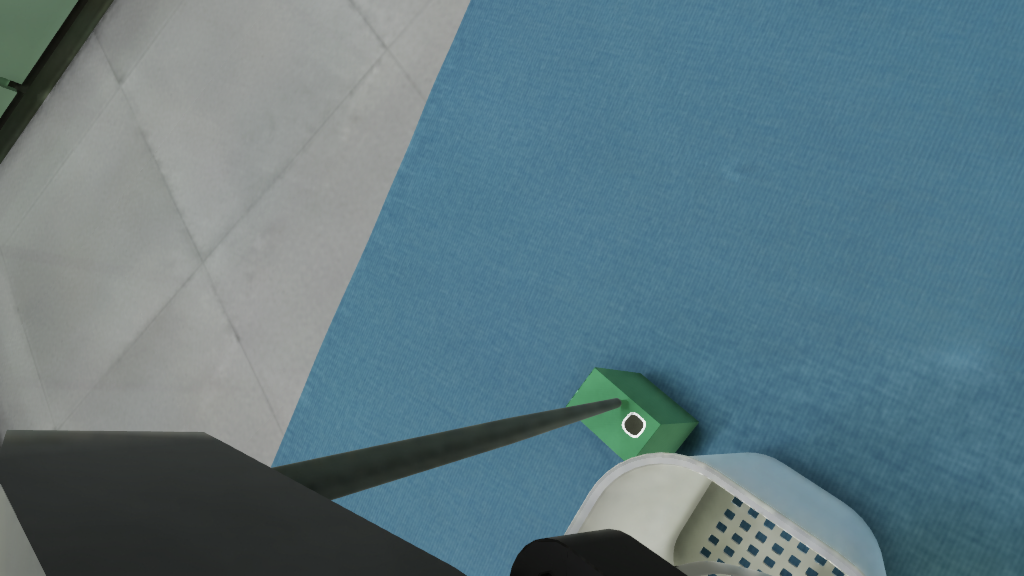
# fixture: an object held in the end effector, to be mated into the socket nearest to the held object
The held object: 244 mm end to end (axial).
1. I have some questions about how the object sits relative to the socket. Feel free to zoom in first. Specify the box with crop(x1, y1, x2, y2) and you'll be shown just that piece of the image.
crop(570, 360, 680, 470)
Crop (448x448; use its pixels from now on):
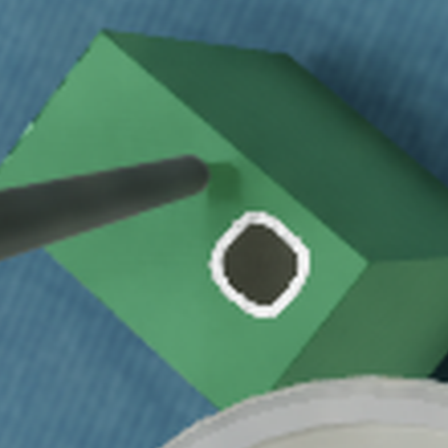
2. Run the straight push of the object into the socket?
Not yet. Tilt the object's back end 5° toward the top of the picture, pivoting on its leading end. Move the object 0.008 m toward the bottom of the picture and 0.004 m nearer to the camera. Then guide it straight in.
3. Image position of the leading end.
[193, 174]
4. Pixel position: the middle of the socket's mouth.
[259, 264]
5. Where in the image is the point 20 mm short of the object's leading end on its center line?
[109, 196]
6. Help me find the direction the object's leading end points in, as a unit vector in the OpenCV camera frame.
[0.47, 0.06, 0.88]
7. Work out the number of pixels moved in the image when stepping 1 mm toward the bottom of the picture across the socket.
11.9
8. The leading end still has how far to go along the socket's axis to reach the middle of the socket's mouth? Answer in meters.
0.005 m
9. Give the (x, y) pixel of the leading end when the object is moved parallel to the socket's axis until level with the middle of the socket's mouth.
[213, 174]
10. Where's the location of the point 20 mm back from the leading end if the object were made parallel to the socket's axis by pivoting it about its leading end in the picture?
[104, 172]
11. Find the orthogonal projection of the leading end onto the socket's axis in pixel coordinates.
[240, 265]
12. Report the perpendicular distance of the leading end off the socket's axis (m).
0.009
